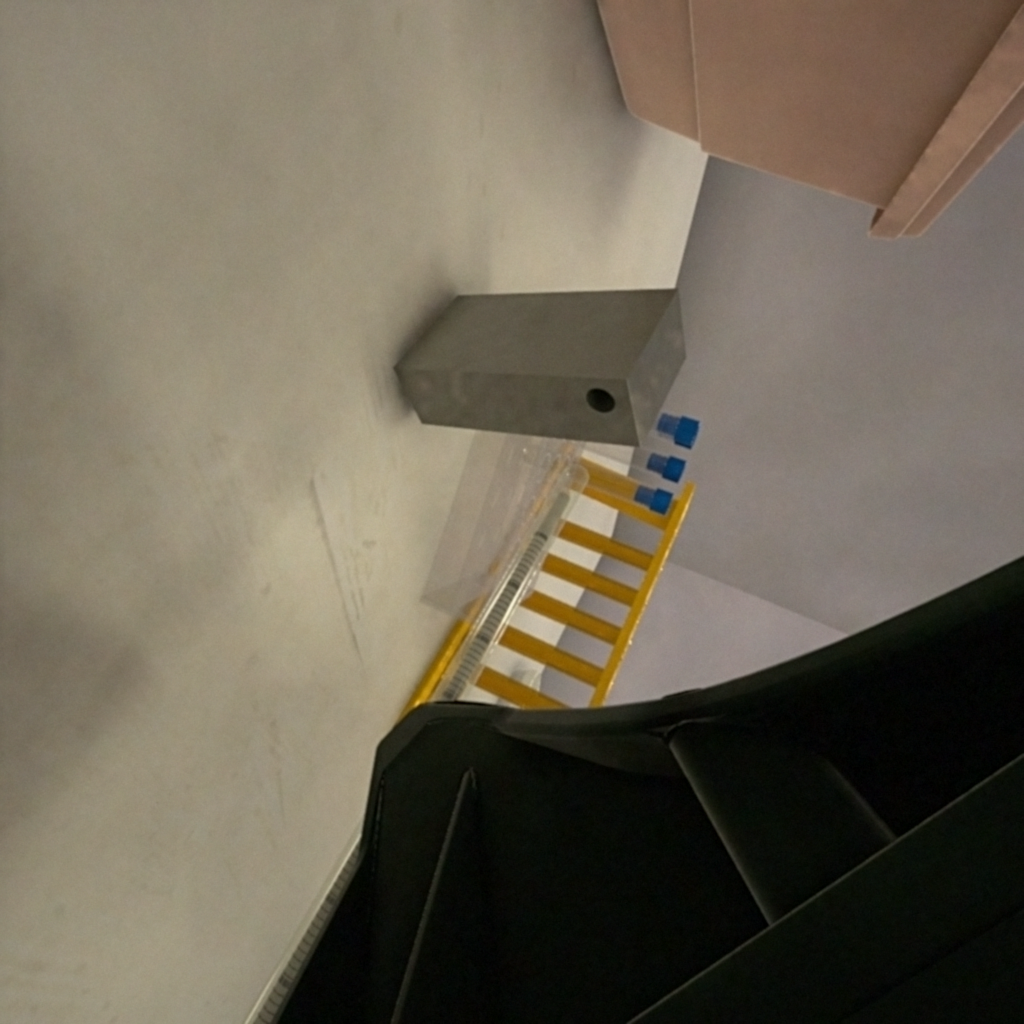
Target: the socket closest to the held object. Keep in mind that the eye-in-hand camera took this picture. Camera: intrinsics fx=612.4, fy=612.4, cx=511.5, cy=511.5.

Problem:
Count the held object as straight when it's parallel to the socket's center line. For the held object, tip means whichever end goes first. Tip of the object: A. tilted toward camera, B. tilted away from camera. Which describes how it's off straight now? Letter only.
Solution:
A

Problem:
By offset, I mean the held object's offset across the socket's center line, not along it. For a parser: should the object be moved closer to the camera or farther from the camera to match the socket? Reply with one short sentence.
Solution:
It should be moved farther from the camera.

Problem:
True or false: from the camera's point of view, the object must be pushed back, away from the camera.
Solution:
True

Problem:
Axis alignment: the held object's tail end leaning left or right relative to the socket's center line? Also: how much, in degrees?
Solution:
0 degrees

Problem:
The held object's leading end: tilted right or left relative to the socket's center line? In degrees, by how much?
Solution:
0 degrees

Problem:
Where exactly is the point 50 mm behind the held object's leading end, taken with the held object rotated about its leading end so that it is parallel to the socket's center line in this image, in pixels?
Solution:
[475, 653]

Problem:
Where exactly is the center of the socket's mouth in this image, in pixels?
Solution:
[600, 400]

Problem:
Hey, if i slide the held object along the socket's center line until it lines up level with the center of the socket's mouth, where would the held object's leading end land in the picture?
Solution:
[622, 392]

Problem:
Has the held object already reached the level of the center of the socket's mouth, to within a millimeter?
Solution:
No

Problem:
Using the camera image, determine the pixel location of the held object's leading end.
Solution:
[579, 468]

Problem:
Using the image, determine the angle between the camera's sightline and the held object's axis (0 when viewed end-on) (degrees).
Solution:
61 degrees

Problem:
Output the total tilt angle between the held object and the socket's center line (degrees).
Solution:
9 degrees
